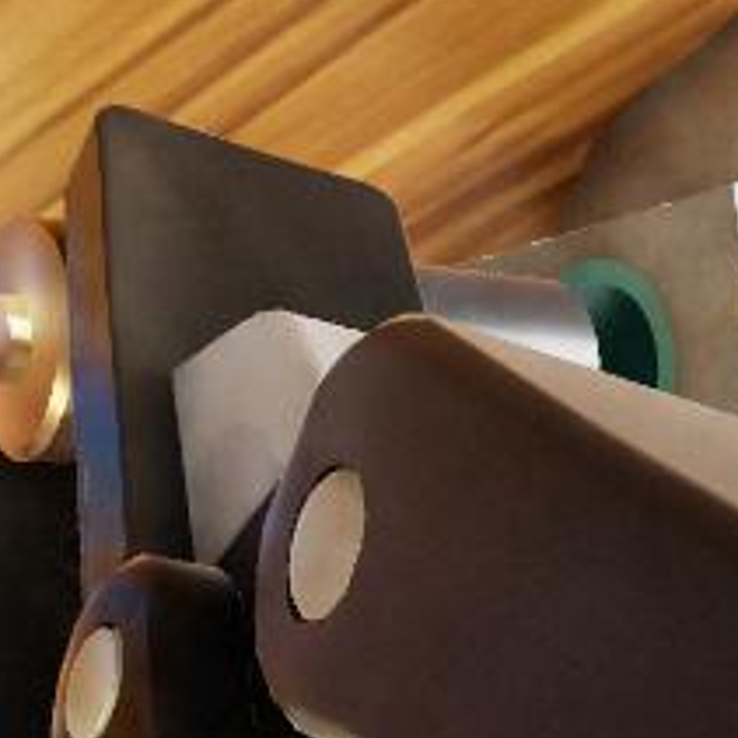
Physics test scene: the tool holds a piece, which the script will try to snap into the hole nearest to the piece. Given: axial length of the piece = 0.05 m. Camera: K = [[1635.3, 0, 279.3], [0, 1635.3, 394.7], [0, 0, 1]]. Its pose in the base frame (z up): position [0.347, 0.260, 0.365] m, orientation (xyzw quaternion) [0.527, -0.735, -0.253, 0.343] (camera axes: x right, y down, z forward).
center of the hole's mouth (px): (589, 380)
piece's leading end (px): (547, 377)
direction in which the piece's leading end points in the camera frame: [0.81, 0.04, 0.59]

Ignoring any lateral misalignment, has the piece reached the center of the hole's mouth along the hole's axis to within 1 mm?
no
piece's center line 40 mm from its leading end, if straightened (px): (179, 357)
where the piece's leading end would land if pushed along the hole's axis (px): (592, 380)

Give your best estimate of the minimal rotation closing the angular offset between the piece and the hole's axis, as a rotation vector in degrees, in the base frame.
[6, -4, -6]

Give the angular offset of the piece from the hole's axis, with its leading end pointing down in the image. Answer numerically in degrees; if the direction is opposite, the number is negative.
0

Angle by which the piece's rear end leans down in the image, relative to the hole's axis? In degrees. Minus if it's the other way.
0

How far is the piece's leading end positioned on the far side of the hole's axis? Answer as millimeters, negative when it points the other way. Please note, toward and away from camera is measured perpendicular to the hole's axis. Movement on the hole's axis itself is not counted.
-0.3

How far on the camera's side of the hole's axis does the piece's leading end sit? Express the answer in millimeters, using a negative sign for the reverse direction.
0.3

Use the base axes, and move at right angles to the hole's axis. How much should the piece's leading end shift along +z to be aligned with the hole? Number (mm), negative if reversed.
-0.2

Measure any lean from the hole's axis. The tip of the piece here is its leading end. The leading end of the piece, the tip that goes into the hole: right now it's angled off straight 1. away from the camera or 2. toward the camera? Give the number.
2

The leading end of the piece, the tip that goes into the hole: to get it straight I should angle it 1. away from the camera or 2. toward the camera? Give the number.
1

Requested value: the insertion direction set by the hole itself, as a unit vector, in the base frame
[-0.71, -0.65, -0.27]
